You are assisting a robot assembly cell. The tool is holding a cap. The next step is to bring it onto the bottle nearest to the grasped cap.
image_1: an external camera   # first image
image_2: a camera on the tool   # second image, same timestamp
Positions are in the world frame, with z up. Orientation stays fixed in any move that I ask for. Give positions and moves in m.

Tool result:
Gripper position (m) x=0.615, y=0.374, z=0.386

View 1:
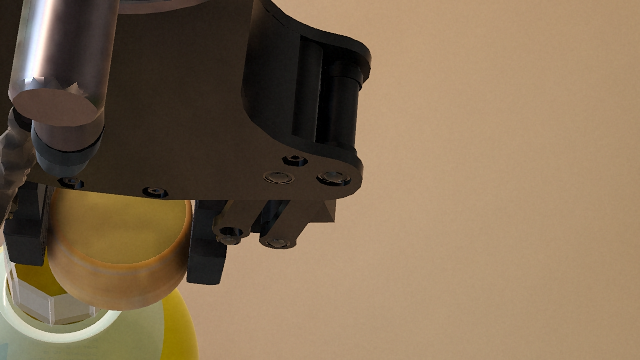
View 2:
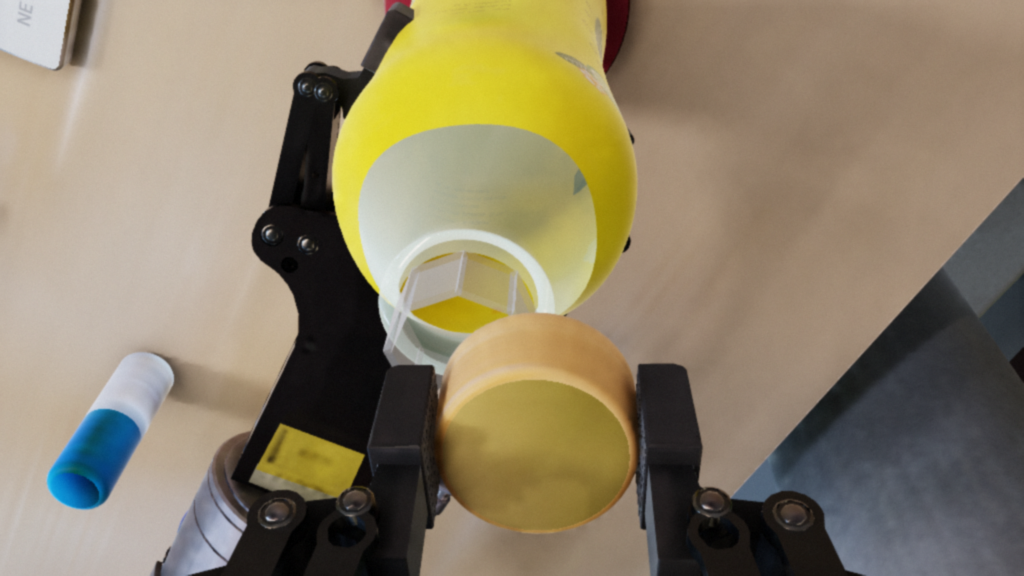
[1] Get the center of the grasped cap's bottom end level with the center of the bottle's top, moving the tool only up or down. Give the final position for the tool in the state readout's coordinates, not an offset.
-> x=0.615, y=0.374, z=0.378
